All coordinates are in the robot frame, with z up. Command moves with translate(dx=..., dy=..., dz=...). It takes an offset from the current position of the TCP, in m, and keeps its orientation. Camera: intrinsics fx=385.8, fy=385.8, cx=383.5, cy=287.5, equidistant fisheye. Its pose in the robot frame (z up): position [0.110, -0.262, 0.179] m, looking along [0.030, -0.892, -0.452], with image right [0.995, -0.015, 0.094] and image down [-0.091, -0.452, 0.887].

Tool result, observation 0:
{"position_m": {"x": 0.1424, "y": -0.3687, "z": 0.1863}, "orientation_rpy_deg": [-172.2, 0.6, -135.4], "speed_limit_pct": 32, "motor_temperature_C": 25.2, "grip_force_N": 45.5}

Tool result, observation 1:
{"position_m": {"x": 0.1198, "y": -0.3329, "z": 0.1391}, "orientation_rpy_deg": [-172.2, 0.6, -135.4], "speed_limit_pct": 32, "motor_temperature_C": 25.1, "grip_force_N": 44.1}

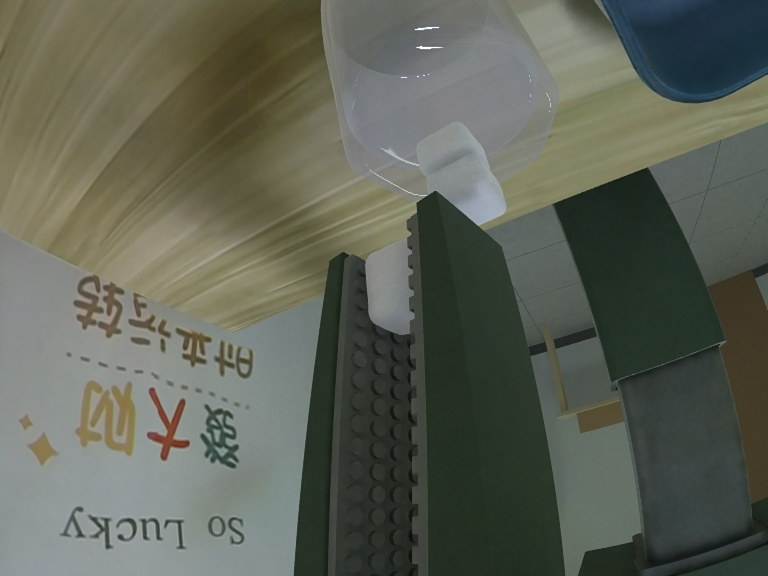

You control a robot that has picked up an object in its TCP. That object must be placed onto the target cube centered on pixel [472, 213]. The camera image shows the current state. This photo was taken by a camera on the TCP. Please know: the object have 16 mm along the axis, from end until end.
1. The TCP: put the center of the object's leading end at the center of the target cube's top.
translate(dx=0.0187, dy=-0.0075, dz=-0.0144)
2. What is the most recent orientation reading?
[-172.2, 0.6, -135.4]
